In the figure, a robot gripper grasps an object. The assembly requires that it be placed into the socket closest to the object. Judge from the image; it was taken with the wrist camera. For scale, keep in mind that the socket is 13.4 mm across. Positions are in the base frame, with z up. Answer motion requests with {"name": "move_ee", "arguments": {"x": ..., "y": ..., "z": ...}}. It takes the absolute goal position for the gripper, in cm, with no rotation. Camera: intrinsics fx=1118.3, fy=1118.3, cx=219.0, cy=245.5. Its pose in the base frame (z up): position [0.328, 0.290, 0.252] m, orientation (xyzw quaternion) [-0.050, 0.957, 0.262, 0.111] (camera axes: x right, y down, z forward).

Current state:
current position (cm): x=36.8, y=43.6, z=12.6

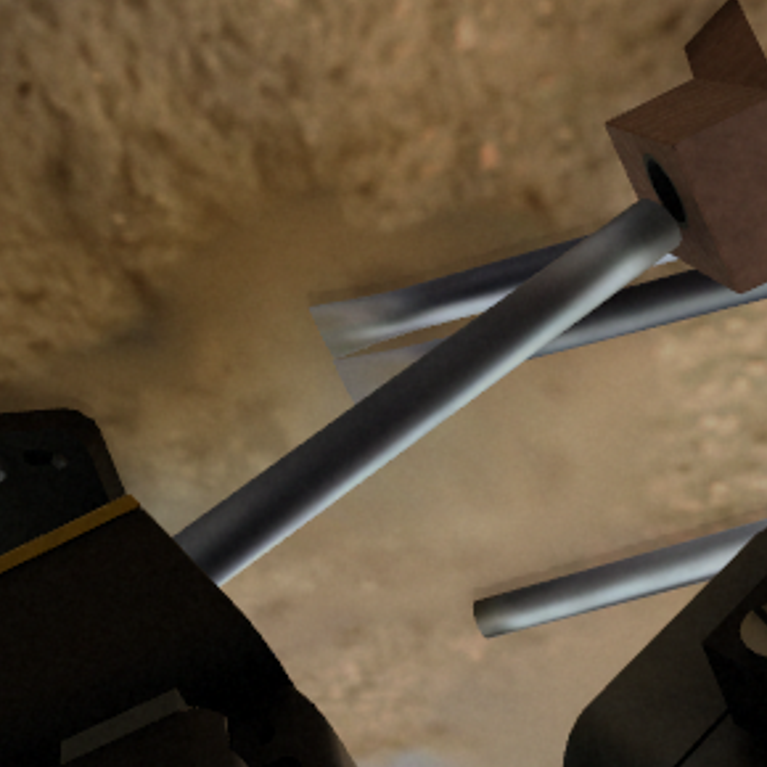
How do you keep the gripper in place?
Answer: {"name": "move_ee", "arguments": {"x": 36.8, "y": 43.6, "z": 12.6}}
